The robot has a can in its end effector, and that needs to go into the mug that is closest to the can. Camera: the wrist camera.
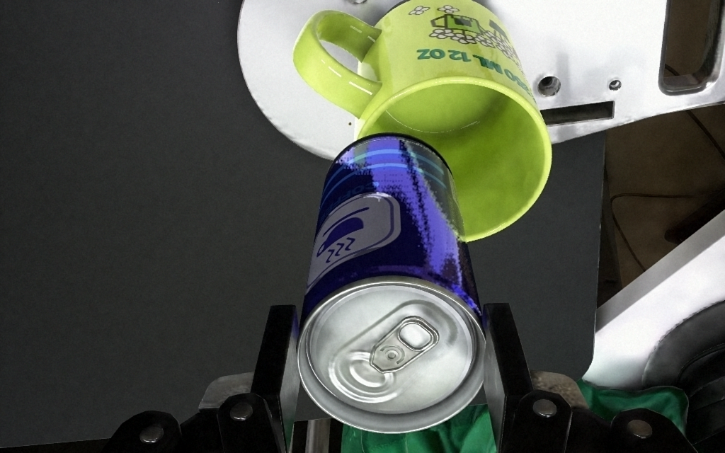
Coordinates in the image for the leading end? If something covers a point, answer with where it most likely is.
(389, 193)
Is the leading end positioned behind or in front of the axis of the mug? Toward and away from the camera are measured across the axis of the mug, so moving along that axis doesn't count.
in front
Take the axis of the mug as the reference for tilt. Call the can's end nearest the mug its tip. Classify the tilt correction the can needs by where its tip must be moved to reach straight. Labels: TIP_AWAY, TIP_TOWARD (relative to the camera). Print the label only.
TIP_TOWARD
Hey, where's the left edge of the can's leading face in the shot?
(324, 199)
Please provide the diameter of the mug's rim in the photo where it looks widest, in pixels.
187 px
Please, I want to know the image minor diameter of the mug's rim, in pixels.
154 px
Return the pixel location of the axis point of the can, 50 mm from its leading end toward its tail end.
(390, 258)
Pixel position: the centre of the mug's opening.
(451, 167)
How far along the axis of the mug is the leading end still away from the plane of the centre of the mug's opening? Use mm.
28.2 mm
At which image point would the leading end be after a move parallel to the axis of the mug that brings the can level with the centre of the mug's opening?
(388, 155)
